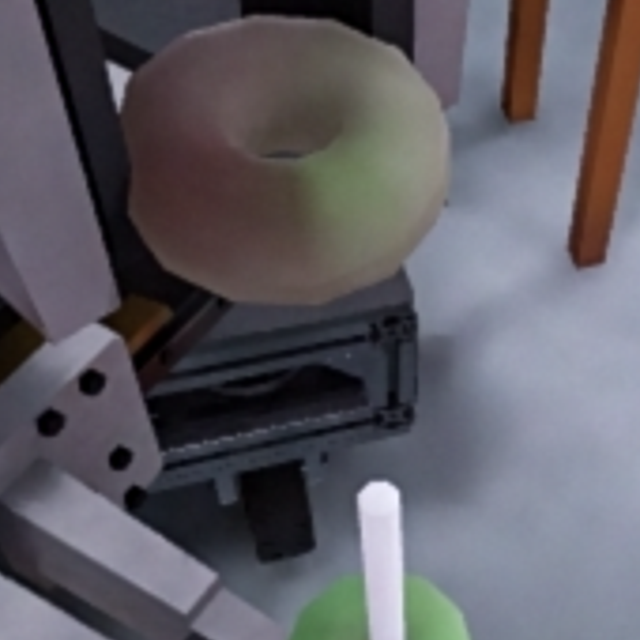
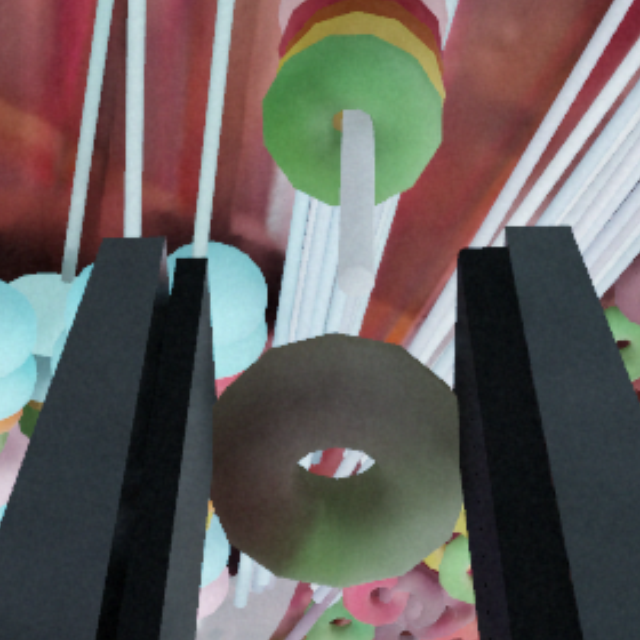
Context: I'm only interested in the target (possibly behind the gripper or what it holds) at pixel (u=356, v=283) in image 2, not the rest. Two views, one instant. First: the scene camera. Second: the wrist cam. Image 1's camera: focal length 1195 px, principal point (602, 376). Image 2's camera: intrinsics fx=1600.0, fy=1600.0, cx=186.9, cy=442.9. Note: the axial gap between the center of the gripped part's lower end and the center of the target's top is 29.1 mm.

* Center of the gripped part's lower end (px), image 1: (290, 204)
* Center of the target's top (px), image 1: (379, 496)
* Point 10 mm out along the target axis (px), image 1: (377, 424)
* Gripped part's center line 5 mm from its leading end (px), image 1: (284, 139)
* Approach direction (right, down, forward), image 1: [-0.13, 0.58, 0.80]
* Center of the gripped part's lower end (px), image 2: (336, 430)
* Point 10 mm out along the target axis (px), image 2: (357, 345)
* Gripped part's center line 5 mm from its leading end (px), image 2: (337, 473)
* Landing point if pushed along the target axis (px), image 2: (337, 230)
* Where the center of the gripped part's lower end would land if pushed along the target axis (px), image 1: (318, 468)
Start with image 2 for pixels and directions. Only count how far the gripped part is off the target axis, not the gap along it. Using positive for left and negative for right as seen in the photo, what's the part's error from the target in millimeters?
+1.6 mm
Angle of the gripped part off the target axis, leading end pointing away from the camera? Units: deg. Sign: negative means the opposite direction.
-0.2
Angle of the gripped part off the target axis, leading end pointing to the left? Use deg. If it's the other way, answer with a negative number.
0.5
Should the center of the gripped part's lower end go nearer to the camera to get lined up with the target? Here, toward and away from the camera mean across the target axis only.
No
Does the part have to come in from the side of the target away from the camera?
No
